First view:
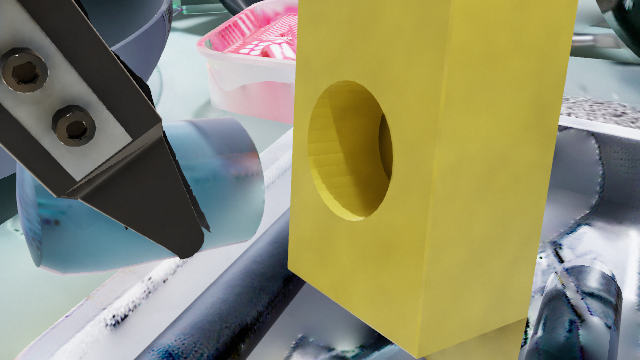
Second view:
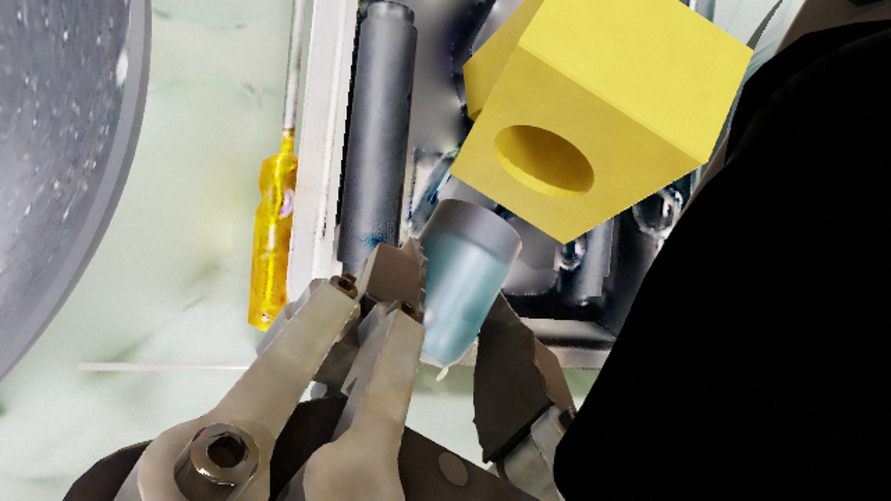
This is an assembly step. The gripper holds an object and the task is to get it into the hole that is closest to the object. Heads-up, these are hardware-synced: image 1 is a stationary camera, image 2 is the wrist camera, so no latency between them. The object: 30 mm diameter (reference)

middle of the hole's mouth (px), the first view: (346, 151)
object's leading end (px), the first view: (234, 179)
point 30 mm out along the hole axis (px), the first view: (238, 162)
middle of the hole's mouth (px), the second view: (541, 163)
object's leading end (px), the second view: (479, 225)
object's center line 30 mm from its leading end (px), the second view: (434, 306)
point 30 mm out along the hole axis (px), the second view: (500, 238)
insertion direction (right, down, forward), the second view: [0.48, -0.82, 0.31]
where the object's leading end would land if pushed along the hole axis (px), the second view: (517, 160)
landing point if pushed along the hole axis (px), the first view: (328, 168)
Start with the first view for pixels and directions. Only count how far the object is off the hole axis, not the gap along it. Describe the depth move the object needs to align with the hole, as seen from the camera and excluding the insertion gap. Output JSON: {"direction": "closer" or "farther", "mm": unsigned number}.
{"direction": "closer", "mm": 8.4}
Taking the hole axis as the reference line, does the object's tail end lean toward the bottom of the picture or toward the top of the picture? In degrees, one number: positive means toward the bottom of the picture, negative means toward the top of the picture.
1
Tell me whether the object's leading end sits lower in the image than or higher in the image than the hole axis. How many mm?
lower, 3.9 mm
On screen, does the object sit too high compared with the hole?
No
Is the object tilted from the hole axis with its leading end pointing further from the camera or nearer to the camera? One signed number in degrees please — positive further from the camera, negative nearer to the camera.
1
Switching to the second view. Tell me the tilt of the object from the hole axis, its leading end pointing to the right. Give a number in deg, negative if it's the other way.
-1
